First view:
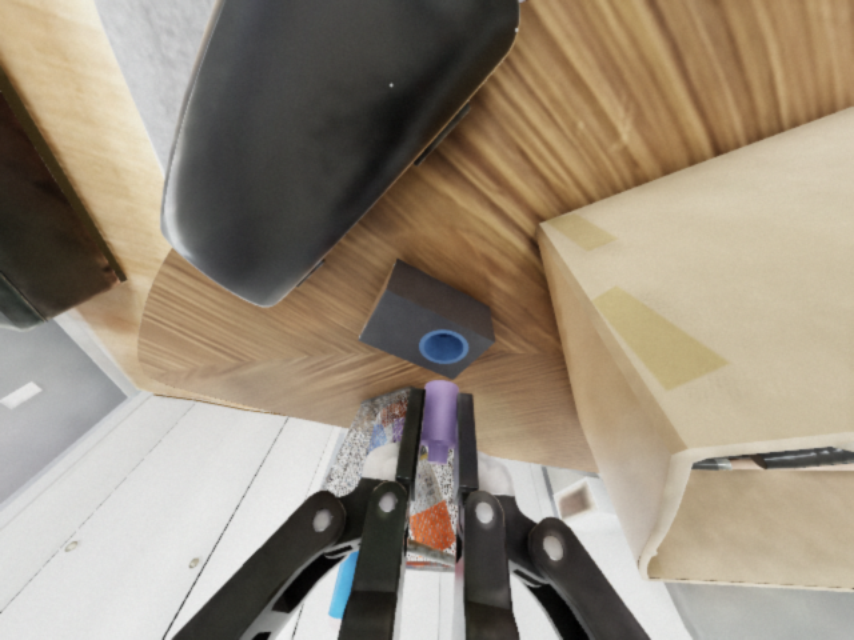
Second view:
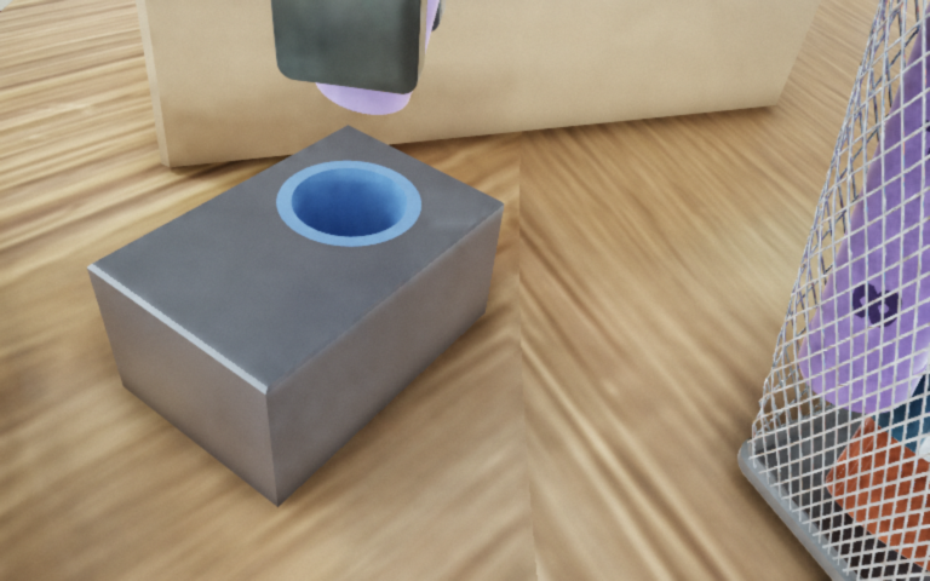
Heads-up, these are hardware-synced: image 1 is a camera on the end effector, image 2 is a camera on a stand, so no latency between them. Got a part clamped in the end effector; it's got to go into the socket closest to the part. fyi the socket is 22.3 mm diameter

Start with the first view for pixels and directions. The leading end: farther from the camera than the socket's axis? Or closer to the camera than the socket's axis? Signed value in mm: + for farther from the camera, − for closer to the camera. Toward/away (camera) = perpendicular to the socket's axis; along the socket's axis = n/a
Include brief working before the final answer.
The first view: leading end at (442, 387), socket at (443, 347)
The second view: leading end at (362, 87), socket at (350, 200)
Let g be the gap along the axis, d the offset away from the first view's camera, and s the offset to the right in the first view
s ≈ 0.0 mm
In the first view it looks 19.2 mm out along the axis: 0.73 g + 0.68 d = 19.2
In the second view it looks 2.0 mm across the axis (right is positive): 0.98 d + 0.2 s = 2.0
Solving: g = 24.4 mm, d = 2.0 mm
Answer: 2.0
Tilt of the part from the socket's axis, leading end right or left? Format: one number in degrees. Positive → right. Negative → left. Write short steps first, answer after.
Leading end at (442, 387)
30 mm back along its center line: (437, 455)
If it were straight, that would be at (439, 450)
The difference has a component of 1.5 px left
At about 2.45 px/mm, that's 1.5 / 2.45 = 0.6 mm
Its back end leans asin(0.6 / 30) = 1° that way, so its leading end points right
Answer: 1
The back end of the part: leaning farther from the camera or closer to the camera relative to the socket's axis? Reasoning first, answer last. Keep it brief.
If it were straight, the part would be seen about 56° from end-on
It's seen about 67° from end-on
Its back end leans 67 - 56 = 11° farther from the camera, so its leading end points closer to the camera
Answer: Farther
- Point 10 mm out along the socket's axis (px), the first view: (442, 361)
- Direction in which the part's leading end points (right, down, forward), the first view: [0.10, -0.78, 0.62]
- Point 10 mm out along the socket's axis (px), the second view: (350, 156)
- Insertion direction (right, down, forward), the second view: [-0.11, 0.73, 0.67]
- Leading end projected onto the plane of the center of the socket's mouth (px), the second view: (360, 202)
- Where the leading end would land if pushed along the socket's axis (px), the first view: (443, 350)
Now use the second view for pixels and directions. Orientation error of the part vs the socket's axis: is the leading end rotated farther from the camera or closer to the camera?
Farther
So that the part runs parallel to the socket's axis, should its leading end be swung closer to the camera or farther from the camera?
Closer
